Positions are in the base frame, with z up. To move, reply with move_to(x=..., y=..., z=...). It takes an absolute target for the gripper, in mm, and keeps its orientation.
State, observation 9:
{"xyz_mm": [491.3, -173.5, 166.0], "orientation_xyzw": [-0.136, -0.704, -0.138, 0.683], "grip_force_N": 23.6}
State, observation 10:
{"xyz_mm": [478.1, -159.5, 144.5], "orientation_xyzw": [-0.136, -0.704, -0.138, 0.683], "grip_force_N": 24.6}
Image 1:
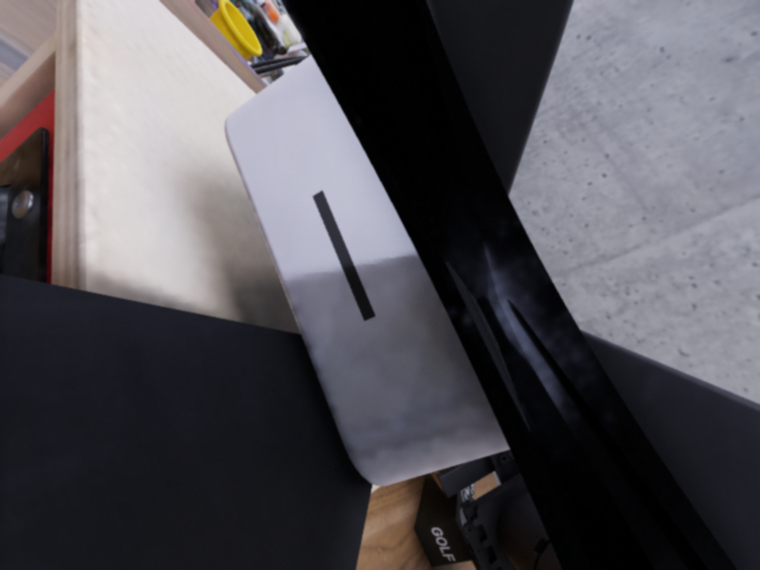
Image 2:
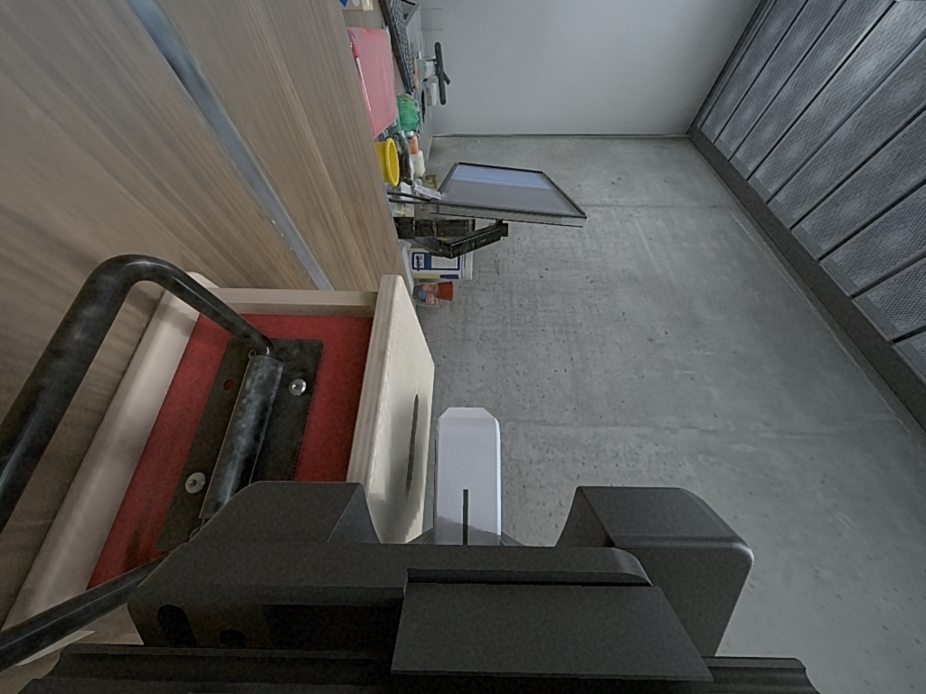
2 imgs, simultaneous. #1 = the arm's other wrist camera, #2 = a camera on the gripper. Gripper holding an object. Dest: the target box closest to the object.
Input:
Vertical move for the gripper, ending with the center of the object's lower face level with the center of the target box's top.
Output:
move_to(x=478.1, y=-159.5, z=124.4)
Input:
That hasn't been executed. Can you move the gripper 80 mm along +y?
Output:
move_to(x=478.1, y=-79.5, z=144.5)
